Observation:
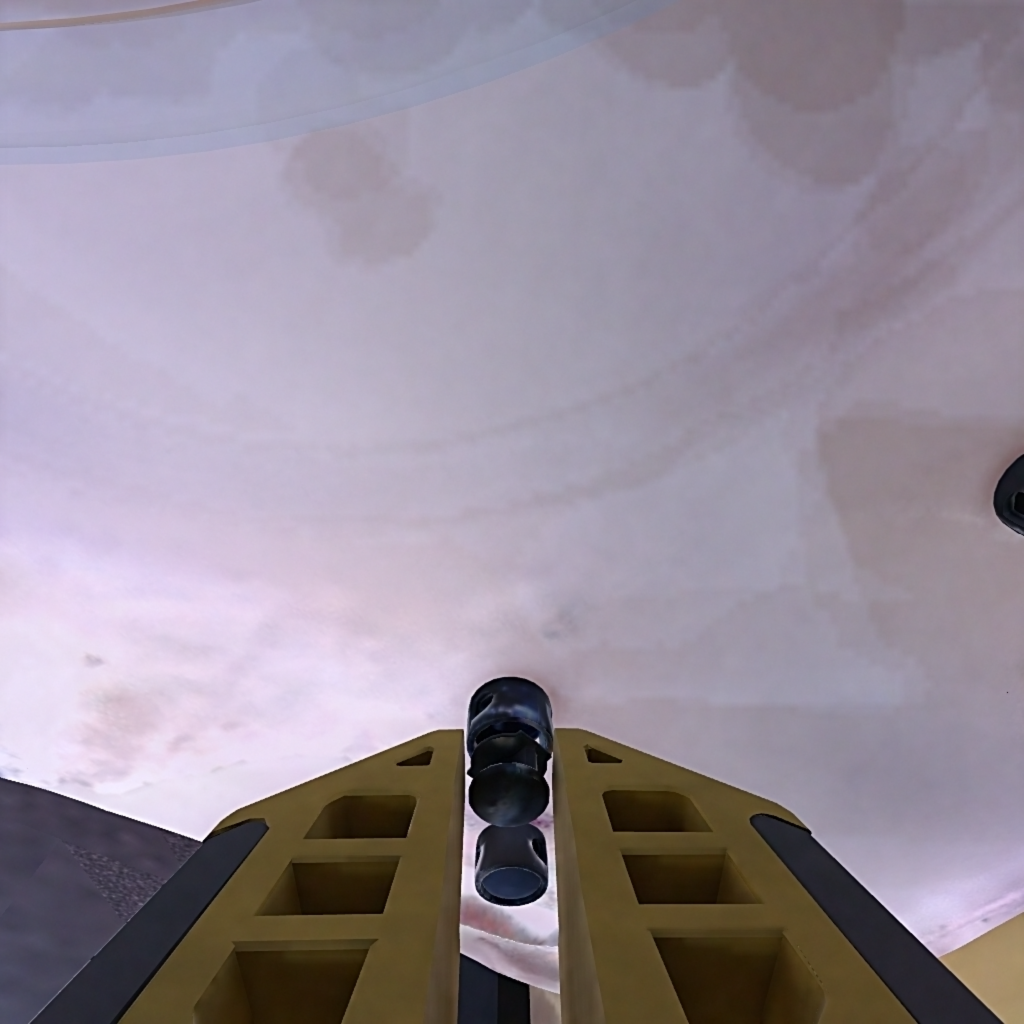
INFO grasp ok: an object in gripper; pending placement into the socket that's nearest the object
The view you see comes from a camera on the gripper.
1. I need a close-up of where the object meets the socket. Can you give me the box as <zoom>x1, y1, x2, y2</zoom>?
<zoom>390, 650, 600, 860</zoom>
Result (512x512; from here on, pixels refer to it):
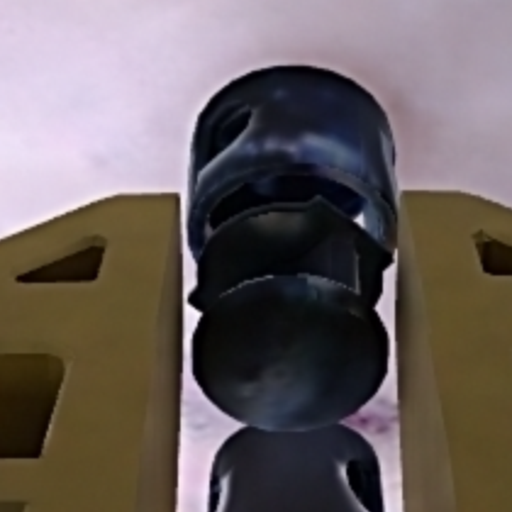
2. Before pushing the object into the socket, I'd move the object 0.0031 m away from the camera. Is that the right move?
Not yet. Tilt the object's rear end 3° away from the camera, pivoting on its leading end. Then make that move, and push it straight in.
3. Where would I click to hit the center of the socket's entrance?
x=293, y=240
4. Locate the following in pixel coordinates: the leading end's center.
x=289, y=270
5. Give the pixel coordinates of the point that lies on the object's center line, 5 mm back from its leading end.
x=290, y=331
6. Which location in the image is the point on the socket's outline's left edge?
x=204, y=241
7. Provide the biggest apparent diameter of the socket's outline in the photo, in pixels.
177 px
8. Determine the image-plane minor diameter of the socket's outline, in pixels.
124 px
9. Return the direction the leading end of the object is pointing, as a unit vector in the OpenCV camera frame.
[-0.01, -0.39, 0.92]
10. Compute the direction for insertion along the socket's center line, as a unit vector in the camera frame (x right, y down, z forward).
[-0.01, -0.45, 0.89]
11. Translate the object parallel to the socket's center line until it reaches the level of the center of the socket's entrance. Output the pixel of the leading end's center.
x=289, y=211
